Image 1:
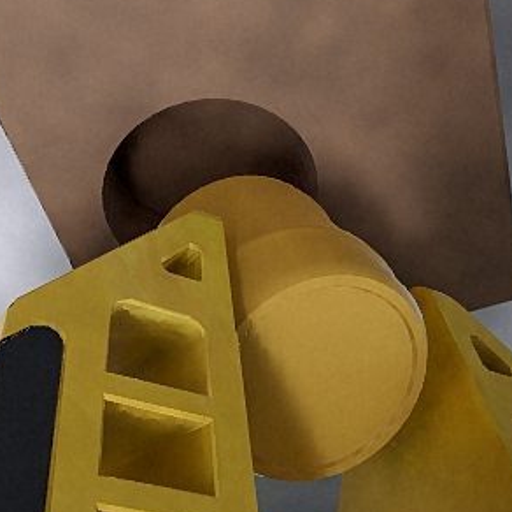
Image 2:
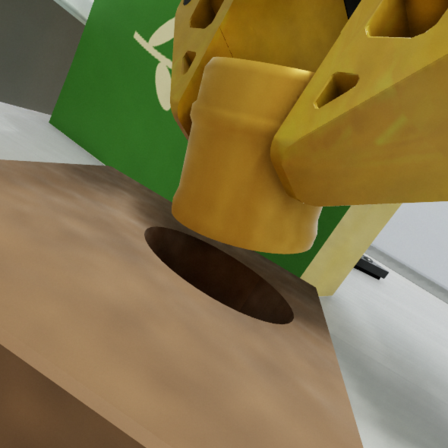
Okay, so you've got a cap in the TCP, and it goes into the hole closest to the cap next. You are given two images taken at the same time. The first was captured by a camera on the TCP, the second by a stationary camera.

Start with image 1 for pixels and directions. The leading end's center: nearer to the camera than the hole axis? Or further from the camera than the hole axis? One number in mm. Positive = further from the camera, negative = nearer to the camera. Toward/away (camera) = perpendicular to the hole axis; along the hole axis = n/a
9.1

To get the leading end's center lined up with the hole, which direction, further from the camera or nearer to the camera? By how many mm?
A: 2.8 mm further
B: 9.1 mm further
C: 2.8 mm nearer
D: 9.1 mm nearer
D

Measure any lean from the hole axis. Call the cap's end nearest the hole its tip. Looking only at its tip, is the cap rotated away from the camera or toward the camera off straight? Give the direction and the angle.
Away from the camera, 11°

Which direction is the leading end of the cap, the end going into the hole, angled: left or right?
left

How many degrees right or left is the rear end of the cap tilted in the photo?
13° right.
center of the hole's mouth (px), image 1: [210, 196]
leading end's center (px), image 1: [240, 271]
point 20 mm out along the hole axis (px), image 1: [221, 269]
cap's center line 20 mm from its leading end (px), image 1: [283, 329]
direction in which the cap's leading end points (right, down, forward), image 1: [-0.26, -0.30, 0.92]
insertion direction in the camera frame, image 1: [-0.07, -0.51, 0.86]
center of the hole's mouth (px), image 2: [219, 270]
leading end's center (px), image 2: [240, 223]
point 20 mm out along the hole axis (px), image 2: [267, 191]
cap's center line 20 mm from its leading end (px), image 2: [263, 139]
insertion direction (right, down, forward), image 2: [-0.47, 0.84, 0.27]
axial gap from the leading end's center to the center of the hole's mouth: 10.0 mm
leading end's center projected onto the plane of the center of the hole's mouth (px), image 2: [219, 258]
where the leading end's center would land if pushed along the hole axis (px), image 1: [234, 236]
